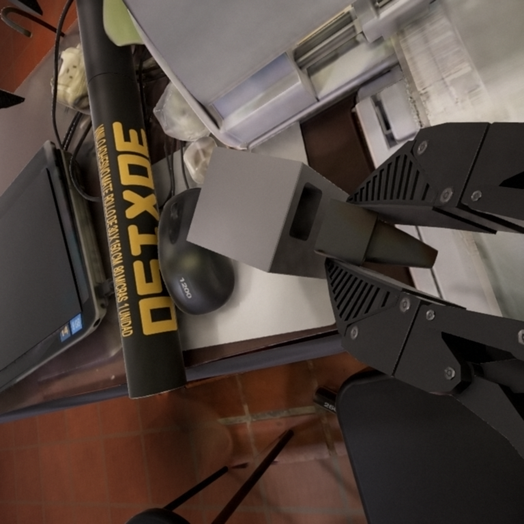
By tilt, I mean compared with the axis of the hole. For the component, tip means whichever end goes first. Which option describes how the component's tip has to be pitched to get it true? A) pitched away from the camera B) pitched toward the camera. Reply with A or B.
A
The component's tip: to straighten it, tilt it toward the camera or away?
Away, by 19°.
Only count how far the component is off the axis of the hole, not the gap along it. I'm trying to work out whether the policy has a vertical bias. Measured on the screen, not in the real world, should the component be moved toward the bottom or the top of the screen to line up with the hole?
Top
